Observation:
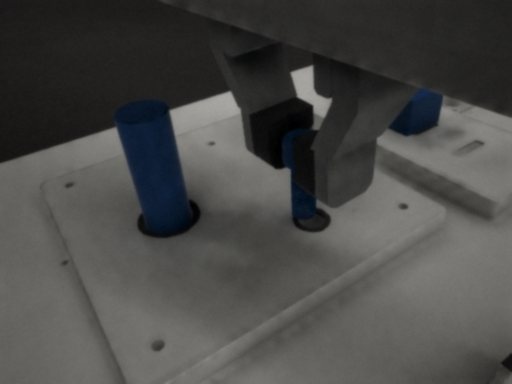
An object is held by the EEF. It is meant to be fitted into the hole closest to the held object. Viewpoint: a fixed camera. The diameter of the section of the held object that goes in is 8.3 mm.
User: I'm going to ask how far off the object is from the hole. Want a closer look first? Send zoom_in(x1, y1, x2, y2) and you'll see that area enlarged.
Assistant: zoom_in(250, 160, 350, 260)
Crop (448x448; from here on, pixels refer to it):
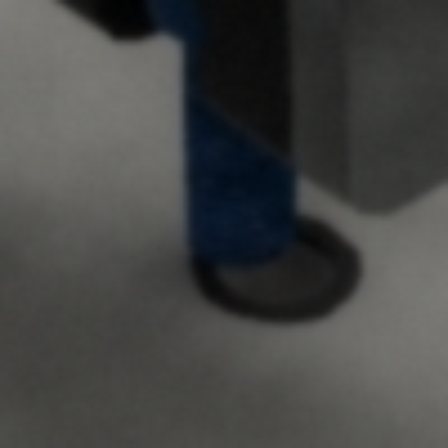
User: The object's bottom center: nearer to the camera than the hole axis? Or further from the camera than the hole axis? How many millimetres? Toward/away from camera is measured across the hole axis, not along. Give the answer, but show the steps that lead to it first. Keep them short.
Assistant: Bottom at (241,235), hole at (275,265)
Gap along the axis ≈ 1.0 mm
Pushed straight in, it lands at (241,245)
Its miss has a component of 19.8 px further from the camera
Scale that way ≈ 8.42 px/mm
Offset = 19.8 / 8.42 = 2.4 mm
Answer: Further, 2.4 mm
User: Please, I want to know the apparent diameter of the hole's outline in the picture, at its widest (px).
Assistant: 119 px
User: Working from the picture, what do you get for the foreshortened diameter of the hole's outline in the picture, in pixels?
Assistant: 75 px
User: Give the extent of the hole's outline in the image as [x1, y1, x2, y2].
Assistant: [216, 229, 335, 304]
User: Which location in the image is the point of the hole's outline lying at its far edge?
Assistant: (275,229)
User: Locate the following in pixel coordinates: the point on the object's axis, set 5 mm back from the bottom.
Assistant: (241,182)
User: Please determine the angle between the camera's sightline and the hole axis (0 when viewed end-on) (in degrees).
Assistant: 50°
